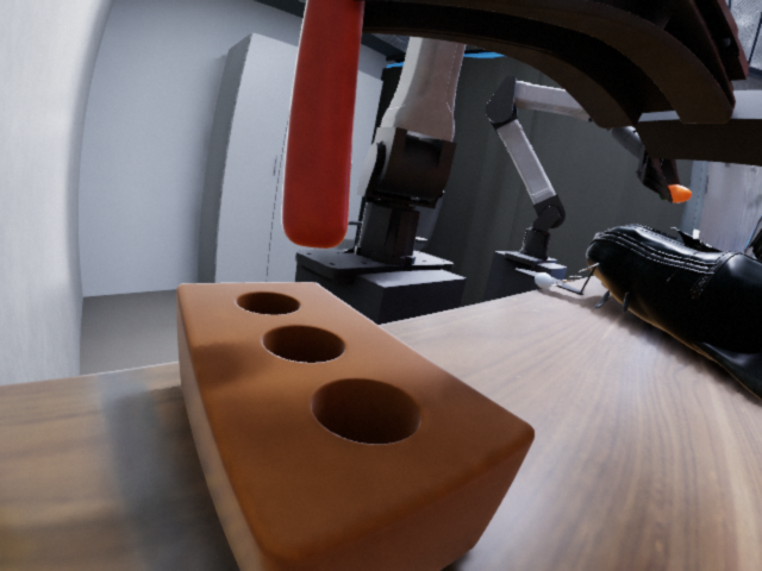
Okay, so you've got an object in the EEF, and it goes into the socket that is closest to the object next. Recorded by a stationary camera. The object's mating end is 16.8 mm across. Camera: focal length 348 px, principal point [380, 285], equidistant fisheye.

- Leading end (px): [314, 247]
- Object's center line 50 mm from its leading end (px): [339, 30]
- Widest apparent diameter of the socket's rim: 82 px
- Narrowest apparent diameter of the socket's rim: 37 px
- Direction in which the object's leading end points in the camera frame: [-0.11, 0.96, 0.26]
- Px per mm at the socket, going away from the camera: 1.8
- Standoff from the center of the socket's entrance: 23.1 mm
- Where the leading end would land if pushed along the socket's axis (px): [303, 342]

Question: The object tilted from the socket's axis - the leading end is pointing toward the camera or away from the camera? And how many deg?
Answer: Toward, 1 degree
